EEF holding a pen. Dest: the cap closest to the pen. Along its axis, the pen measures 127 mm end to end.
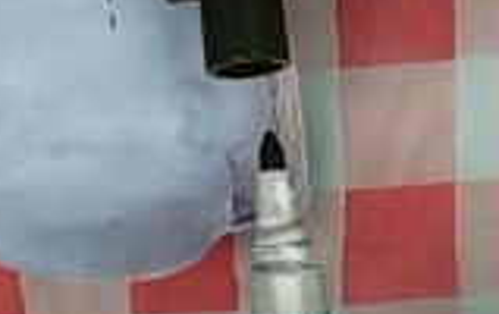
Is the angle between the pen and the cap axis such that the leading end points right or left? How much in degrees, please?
0.5° left
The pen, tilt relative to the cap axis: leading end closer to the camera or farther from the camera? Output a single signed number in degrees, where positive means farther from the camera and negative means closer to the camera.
-2.2
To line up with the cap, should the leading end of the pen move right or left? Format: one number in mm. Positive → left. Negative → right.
+2.4
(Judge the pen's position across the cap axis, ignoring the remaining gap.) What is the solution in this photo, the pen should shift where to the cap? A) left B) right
A
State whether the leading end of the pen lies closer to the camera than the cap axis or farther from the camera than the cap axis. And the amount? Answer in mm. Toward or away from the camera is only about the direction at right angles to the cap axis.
Can't tell exactly from this view: somewhere between 2.0 mm closer and 10.0 mm farther. A closer look or another angle would help.
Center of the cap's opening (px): (248, 69)
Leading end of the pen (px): (268, 131)
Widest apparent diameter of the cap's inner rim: 68 px
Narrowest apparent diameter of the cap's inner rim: 15 px
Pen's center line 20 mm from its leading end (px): (281, 236)
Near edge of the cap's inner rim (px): (247, 61)
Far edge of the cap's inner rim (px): (250, 76)
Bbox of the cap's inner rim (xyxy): [215, 60, 282, 77]
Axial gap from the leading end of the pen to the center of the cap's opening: 11.0 mm
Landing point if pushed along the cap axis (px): (262, 72)
